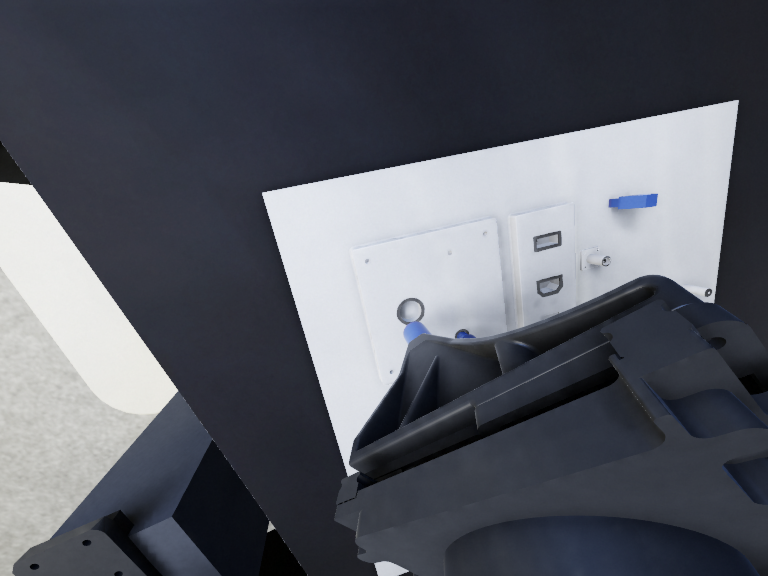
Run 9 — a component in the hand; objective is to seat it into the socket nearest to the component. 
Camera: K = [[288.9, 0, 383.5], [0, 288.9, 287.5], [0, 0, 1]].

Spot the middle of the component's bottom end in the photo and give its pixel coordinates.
(414, 332)

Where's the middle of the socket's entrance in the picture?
(410, 311)

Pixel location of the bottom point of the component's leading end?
(414, 343)

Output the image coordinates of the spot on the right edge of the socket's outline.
(421, 311)

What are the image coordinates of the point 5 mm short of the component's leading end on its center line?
(416, 335)

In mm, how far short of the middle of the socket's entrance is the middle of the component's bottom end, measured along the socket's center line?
26.9 mm

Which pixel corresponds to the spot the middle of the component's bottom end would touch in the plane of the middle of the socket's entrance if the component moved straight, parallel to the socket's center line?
(404, 318)

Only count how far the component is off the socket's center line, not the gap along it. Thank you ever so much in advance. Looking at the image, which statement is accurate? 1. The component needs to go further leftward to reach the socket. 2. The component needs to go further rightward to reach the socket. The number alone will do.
2

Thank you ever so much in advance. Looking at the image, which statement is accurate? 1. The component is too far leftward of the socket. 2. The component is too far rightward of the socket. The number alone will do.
1

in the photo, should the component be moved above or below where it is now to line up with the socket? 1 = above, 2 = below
1

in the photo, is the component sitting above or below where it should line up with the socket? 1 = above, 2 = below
2

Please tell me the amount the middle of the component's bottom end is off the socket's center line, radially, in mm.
7.0 mm
